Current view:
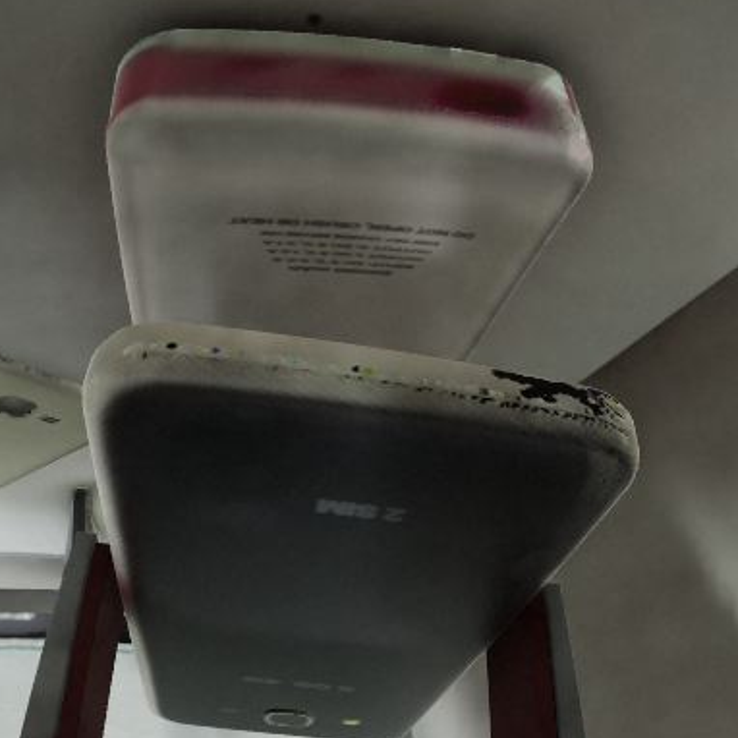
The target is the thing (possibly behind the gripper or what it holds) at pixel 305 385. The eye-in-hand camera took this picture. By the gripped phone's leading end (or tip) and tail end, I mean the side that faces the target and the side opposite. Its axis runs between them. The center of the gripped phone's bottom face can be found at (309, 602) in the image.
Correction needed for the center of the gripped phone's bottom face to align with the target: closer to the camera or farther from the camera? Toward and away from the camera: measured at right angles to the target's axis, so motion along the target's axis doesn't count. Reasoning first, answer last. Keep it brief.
Leading end at (309, 602), target at (305, 385)
Gap along the axis ≈ 48.7 mm
Pushed straight on, it lands at (300, 379)
Its miss has a component of 6.6 px closer to the camera
Scale that way ≈ 2.04 px/mm
Offset = 6.6 / 2.04 = 3.2 mm
So: farther

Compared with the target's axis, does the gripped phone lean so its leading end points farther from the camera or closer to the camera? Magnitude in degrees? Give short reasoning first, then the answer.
If it were straight, the gripped phone would be seen about 80° from end-on
It's seen about 65° from end-on
Its tail end leans 80 - 65 = 15° closer to the camera, so its leading end points farther from the camera
So: farther, 15°

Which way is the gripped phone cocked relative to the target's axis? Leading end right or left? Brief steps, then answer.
Leading end at (309, 602)
10 mm back along its center line: (306, 649)
If it were straight, that would be at (311, 653)
The difference has a component of 5.3 px left
At about 5.17 px/mm, that's 5.3 / 5.17 = 1.0 mm
Its tail end leans asin(1.0 / 10) = 6° that way, so its leading end points right
So: right

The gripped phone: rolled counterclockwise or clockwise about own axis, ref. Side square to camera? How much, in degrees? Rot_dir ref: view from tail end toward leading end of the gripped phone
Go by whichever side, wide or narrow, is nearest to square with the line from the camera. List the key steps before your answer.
Across its leading end, its midline runs from (128, 581) to (483, 621)
Square to the camera, that would run from (131, 589) to (488, 614)
So it's rolled about 6° clockwise
So: clockwise, 6°

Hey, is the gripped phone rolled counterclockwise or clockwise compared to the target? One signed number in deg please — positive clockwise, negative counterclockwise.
0

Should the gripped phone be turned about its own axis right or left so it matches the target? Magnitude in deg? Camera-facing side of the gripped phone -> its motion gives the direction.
0°

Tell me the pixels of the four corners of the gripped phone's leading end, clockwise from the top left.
(85, 307), (659, 397), (400, 718), (152, 693)

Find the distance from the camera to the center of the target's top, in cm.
16.7 cm

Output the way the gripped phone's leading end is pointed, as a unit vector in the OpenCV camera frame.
[0.04, -0.88, 0.48]

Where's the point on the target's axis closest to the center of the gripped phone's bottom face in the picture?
(315, 605)
